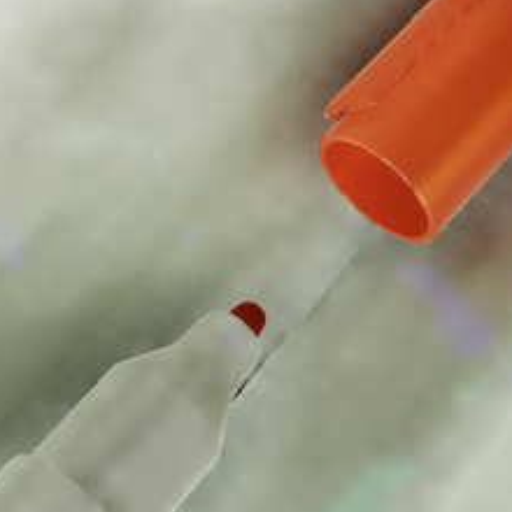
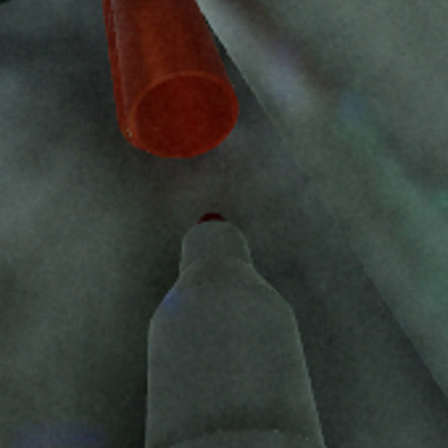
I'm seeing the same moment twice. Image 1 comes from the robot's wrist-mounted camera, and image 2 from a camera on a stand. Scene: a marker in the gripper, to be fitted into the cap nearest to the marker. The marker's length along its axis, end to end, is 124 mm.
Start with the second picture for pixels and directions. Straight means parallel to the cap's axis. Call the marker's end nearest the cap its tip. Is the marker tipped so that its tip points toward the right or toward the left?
Its tip points toward the right.
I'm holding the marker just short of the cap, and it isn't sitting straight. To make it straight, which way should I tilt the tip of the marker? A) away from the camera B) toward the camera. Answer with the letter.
B
